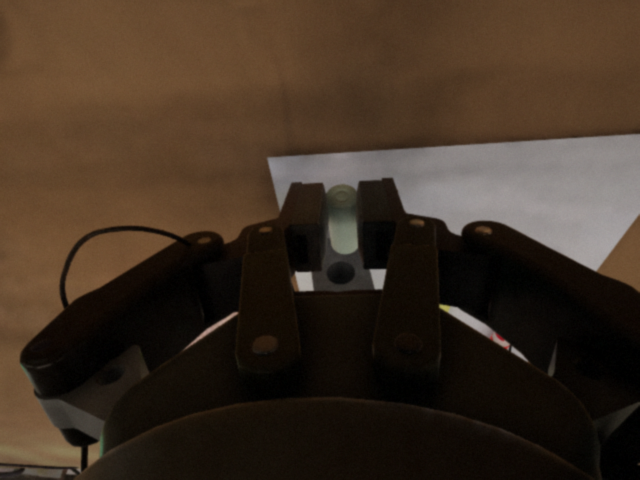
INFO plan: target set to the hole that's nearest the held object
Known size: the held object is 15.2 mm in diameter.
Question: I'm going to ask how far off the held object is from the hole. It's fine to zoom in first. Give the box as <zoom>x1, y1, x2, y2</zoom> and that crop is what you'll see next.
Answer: <zoom>240, 170, 420, 350</zoom>
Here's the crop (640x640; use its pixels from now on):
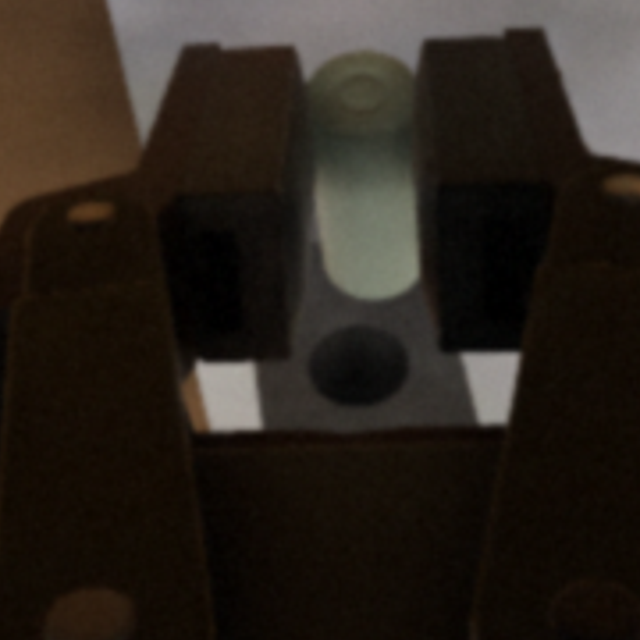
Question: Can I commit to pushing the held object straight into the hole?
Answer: No. Tilt the held object's back end 8 degrees away from the camera, pivoting on its leading end. Move the held object 3.7 mm left. Then slide it straight in.
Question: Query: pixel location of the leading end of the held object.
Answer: (374, 257)
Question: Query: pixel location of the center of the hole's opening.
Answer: (358, 365)
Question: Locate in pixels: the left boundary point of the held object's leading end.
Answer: (324, 261)
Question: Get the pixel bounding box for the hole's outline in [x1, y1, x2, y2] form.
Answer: [308, 325, 409, 406]
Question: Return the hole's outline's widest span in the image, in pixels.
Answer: 101 px
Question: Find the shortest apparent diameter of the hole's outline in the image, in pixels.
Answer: 81 px
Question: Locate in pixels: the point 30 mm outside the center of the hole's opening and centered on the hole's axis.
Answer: (348, 244)
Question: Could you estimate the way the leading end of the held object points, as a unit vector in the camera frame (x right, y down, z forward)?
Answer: [0.10, 0.55, 0.83]
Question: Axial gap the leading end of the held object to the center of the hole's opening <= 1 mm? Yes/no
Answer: No
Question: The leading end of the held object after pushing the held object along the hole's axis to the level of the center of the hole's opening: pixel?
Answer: (381, 362)
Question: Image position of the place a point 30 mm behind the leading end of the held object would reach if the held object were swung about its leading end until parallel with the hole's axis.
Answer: (365, 110)
